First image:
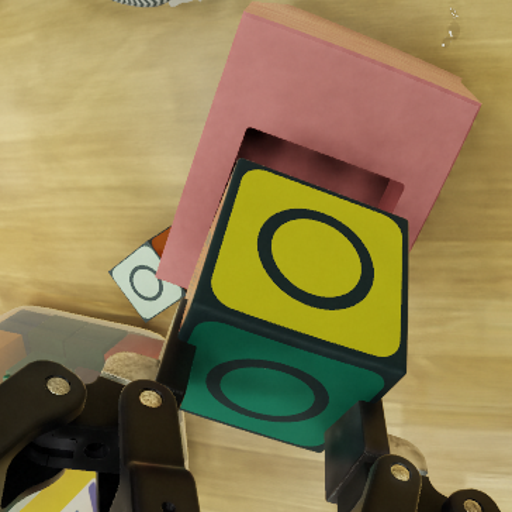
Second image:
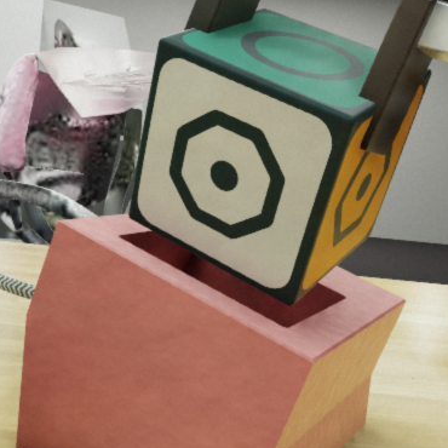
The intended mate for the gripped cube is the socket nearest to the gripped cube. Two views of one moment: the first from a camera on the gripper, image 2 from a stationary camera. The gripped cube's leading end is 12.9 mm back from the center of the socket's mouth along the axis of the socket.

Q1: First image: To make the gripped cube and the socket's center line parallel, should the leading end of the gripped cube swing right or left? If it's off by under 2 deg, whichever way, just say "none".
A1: left
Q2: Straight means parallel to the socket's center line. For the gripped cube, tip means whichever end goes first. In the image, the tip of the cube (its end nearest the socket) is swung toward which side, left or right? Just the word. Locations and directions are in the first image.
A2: right
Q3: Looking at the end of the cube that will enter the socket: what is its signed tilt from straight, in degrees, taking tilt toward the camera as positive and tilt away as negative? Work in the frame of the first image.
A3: 17°
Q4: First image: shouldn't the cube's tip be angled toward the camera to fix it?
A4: no
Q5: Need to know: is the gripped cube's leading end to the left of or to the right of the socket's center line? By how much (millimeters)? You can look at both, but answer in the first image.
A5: 1 mm left
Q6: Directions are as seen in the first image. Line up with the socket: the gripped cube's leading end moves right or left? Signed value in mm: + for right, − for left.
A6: 1
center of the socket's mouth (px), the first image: (297, 227)
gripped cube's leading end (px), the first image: (295, 245)
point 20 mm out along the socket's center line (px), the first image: (296, 257)
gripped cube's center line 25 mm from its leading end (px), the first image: (283, 307)
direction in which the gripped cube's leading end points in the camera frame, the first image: [0.21, -0.63, 0.75]
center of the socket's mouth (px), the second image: (238, 268)
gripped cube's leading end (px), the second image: (252, 228)
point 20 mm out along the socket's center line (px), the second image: (263, 206)
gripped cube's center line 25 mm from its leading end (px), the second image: (274, 152)
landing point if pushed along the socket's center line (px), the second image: (236, 267)
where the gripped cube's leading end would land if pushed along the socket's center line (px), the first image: (296, 227)
